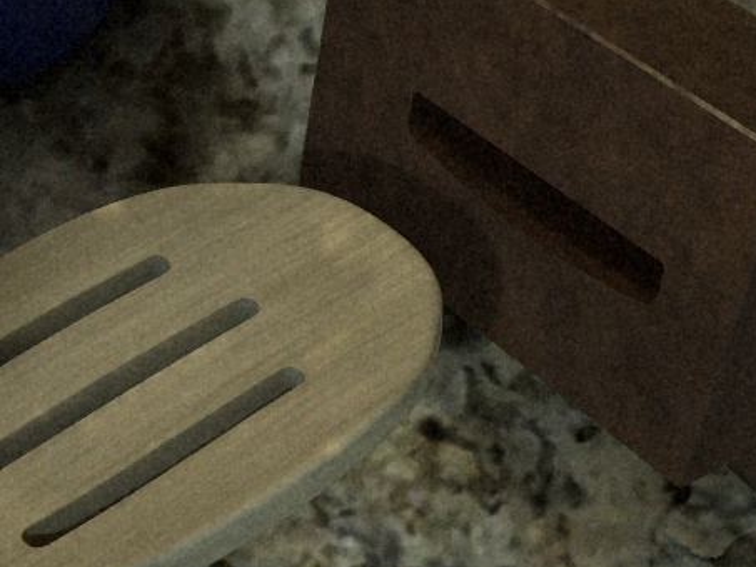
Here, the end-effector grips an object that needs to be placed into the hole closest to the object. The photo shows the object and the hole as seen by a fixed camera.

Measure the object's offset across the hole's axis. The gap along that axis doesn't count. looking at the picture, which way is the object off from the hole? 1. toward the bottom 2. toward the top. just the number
2

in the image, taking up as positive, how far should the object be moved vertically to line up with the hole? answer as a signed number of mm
-0.8 mm

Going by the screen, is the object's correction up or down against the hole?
The correction is down on the screen.

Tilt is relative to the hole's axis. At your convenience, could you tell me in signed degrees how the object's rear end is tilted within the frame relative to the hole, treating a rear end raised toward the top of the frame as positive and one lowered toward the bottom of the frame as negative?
-10°

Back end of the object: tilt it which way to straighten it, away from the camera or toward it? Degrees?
Toward the camera, 8°

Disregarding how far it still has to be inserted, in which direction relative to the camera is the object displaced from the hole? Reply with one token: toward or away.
toward

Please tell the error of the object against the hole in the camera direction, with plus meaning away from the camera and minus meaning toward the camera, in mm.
-5.3 mm
